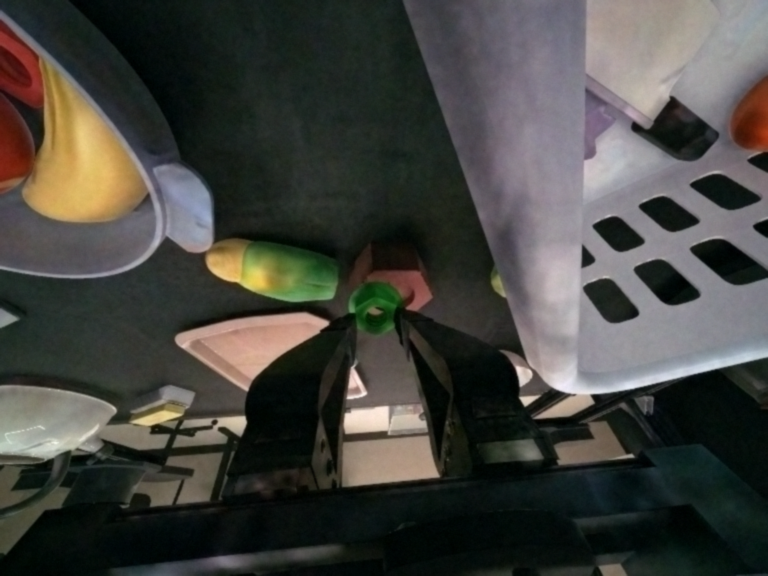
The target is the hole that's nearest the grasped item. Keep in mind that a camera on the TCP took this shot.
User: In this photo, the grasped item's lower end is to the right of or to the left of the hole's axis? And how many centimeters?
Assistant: 1.15 cm left
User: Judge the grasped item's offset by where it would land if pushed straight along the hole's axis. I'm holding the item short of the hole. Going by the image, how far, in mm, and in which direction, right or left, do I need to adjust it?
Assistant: 11.5 mm, right
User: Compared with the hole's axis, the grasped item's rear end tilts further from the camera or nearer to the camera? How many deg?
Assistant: 22 degrees nearer
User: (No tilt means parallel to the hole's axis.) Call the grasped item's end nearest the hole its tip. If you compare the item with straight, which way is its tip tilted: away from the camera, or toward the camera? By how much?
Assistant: Away from the camera, 22 degrees
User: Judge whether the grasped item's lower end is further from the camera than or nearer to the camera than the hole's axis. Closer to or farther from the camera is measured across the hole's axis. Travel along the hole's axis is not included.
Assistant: Nearer
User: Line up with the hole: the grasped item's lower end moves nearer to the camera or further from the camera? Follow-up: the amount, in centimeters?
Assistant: 2.26 cm further
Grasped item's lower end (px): [375, 305]
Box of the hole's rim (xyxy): [369, 281, 414, 311]
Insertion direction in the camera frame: [-0.08, -0.74, 0.67]
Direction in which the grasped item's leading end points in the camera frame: [-0.07, -0.44, 0.90]
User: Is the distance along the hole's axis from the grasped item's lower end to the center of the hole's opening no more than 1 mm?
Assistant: No
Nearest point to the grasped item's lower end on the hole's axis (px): [395, 324]
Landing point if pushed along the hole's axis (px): [373, 278]
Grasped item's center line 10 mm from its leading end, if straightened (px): [376, 318]
